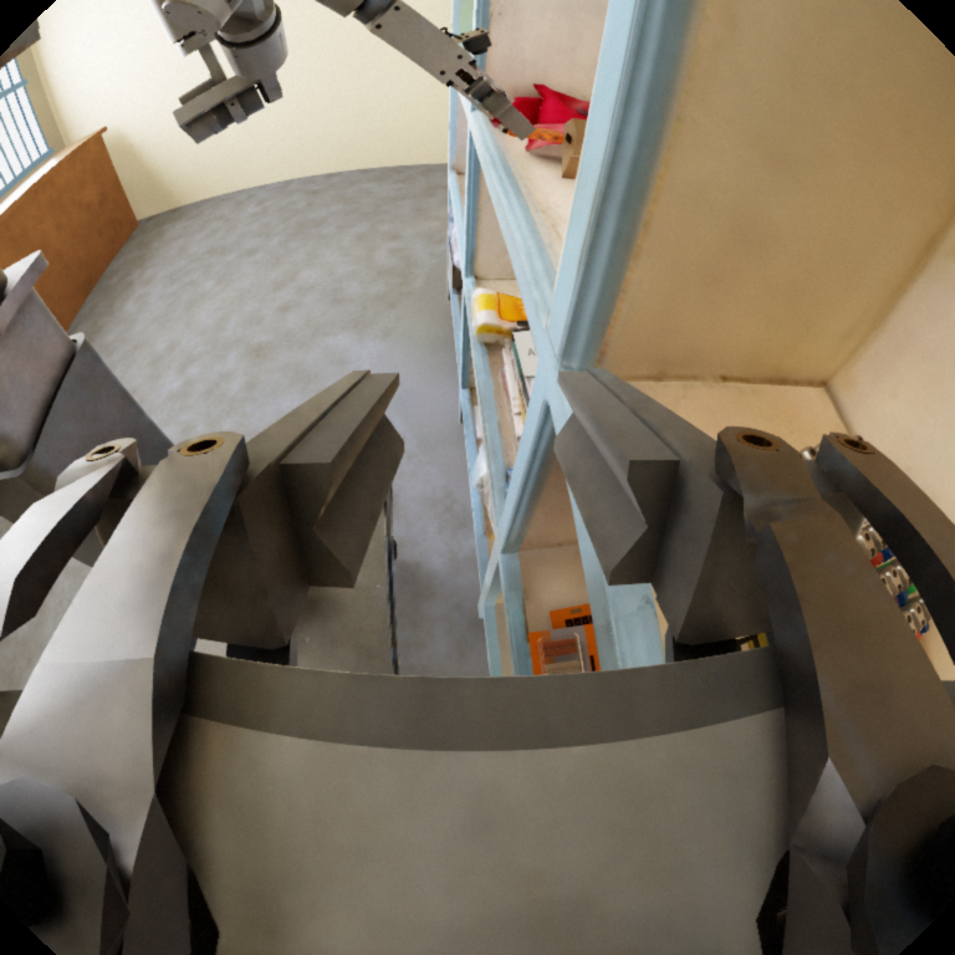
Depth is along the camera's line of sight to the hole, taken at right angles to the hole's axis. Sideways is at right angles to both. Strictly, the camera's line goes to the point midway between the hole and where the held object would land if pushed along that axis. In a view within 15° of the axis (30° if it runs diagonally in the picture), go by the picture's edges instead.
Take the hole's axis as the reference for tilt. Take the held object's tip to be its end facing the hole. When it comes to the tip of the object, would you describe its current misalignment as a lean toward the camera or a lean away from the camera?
Away
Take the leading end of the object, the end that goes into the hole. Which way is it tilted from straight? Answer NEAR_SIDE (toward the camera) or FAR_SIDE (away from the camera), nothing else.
FAR_SIDE
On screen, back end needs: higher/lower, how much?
Lower, 3°
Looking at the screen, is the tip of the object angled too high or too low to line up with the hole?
Too low
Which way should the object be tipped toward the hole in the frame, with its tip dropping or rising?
rising
